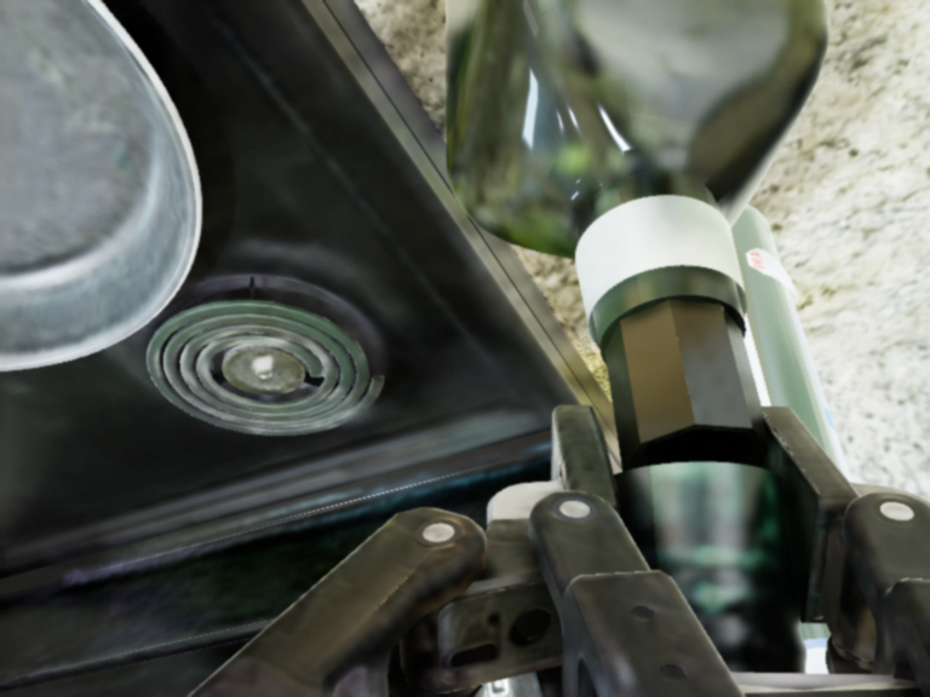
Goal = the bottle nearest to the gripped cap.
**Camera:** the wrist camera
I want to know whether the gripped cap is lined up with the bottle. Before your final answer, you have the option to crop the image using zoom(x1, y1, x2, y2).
zoom(480, 330, 830, 680)
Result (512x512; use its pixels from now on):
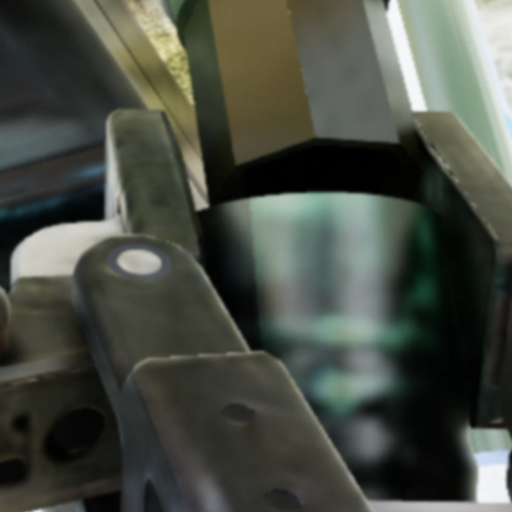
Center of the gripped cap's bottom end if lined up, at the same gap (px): [326, 237]
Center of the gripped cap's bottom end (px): [303, 231]
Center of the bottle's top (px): [318, 194]
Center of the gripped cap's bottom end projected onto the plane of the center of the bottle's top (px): [294, 188]
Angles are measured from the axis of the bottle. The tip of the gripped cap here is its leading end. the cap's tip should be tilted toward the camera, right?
no
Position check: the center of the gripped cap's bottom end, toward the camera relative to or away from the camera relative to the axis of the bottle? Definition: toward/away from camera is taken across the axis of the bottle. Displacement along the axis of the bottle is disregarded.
Toward
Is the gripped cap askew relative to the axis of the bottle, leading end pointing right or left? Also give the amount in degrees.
6 degrees right
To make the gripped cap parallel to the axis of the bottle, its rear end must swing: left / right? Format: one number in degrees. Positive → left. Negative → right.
-6
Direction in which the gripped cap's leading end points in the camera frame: [0.02, -0.91, 0.41]
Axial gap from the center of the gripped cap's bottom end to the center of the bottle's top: 5.7 mm
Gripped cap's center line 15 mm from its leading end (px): [314, 365]
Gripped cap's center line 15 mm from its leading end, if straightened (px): [327, 356]
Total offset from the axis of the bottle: 3.3 mm
